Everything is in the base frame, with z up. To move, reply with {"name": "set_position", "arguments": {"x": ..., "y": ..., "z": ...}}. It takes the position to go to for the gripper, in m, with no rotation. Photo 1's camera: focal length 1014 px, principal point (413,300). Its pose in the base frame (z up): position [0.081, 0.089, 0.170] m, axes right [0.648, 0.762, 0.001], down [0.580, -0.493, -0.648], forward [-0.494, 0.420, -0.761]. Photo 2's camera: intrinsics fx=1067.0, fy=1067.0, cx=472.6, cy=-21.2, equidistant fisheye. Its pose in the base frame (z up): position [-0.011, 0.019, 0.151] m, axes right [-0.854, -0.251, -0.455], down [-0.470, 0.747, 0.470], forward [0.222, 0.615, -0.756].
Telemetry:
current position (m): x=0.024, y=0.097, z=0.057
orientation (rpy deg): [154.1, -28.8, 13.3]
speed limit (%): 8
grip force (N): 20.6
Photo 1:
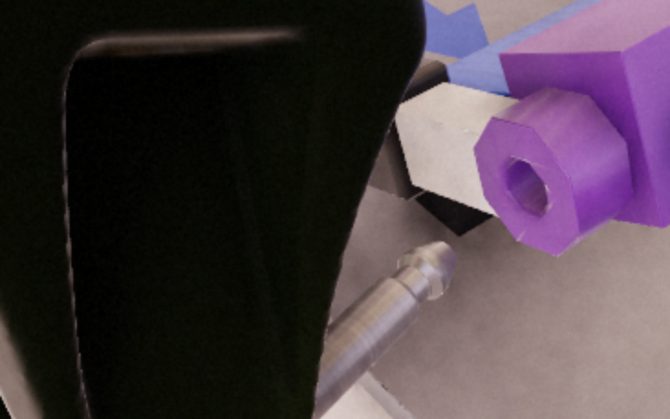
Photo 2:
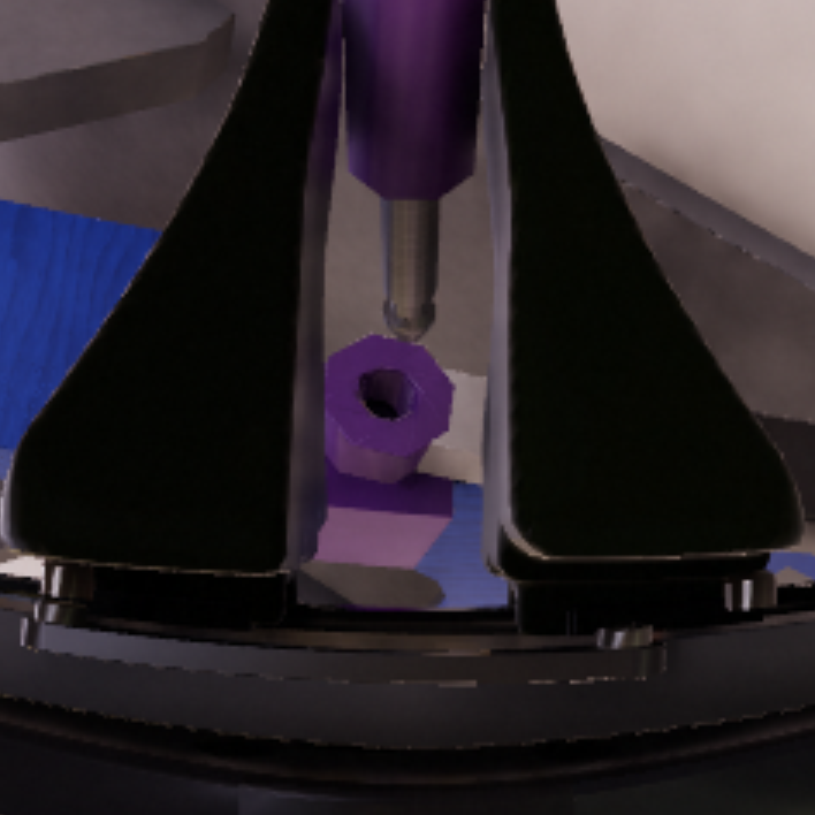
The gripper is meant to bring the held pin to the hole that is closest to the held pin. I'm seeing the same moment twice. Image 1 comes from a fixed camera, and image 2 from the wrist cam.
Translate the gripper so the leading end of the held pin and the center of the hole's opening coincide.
{"name": "set_position", "arguments": {"x": 0.023, "y": 0.114, "z": 0.059}}
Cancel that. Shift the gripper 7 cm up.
{"name": "set_position", "arguments": {"x": 0.024, "y": 0.097, "z": 0.127}}
